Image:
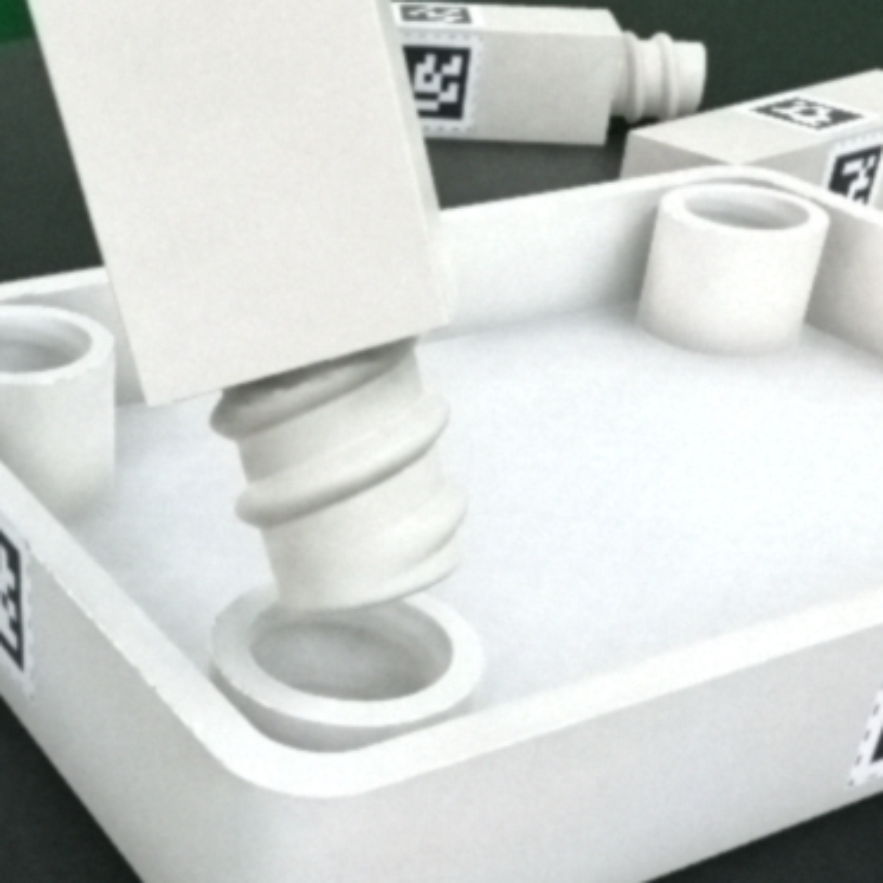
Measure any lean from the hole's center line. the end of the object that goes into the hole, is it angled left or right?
right
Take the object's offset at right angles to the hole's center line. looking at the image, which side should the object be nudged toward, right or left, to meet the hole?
left
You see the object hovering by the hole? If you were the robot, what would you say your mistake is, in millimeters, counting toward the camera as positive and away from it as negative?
+12.0 mm
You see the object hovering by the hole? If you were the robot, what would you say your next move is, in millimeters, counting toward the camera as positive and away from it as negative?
-12.0 mm
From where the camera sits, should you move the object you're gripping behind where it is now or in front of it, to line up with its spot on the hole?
Behind
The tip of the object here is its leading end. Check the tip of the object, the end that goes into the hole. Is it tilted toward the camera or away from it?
Toward the camera
